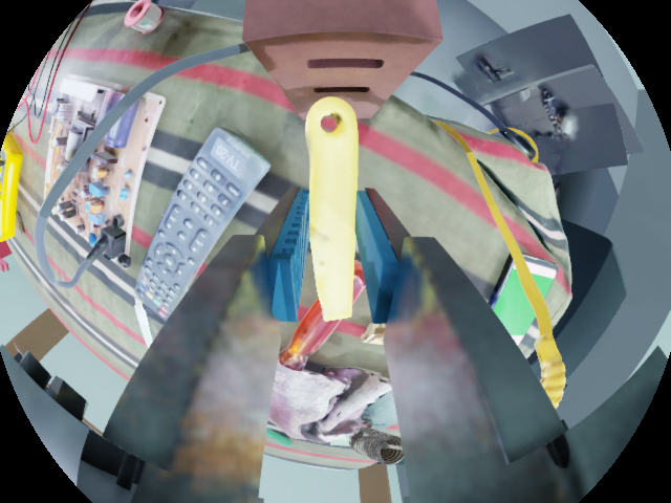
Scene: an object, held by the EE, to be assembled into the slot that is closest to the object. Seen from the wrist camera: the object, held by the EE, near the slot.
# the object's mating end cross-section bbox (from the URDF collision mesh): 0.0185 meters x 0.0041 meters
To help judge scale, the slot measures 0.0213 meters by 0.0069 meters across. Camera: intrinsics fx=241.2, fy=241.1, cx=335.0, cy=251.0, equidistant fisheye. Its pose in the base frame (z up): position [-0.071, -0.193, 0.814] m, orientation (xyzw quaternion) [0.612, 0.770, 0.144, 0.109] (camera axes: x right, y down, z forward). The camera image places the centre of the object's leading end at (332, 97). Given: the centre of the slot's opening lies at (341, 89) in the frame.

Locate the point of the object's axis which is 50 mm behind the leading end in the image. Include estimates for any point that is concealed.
(334, 233)

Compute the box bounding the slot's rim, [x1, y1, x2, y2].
[313, 86, 370, 92]

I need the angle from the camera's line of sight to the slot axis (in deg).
72.3°

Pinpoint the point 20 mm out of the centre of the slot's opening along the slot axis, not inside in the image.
(343, 138)

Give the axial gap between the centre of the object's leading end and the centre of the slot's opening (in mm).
5.5 mm

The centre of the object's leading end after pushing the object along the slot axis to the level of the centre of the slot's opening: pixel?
(331, 83)

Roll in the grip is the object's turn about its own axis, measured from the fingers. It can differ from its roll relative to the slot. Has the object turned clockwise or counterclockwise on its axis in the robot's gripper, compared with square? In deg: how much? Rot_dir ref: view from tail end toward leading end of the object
Clockwise, 21.1°

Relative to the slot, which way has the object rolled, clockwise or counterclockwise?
Clockwise

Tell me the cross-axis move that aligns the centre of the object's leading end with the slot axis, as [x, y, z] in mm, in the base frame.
[-1.0, 3.7, -8.0]

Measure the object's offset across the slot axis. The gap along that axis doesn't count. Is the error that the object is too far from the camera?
No

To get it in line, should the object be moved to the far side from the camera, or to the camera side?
To the far side from the camera, 8.1 mm.

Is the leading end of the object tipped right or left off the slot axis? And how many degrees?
Right, 0.8°

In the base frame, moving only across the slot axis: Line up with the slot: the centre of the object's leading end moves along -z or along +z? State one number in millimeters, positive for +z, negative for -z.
-8.0

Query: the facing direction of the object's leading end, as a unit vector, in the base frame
[-0.97, -0.24, 0.01]

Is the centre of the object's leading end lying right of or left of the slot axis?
Left

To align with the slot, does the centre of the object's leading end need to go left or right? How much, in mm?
Right, 3.6 mm

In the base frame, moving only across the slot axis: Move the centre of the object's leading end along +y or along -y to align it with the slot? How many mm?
+y, 3.7 mm
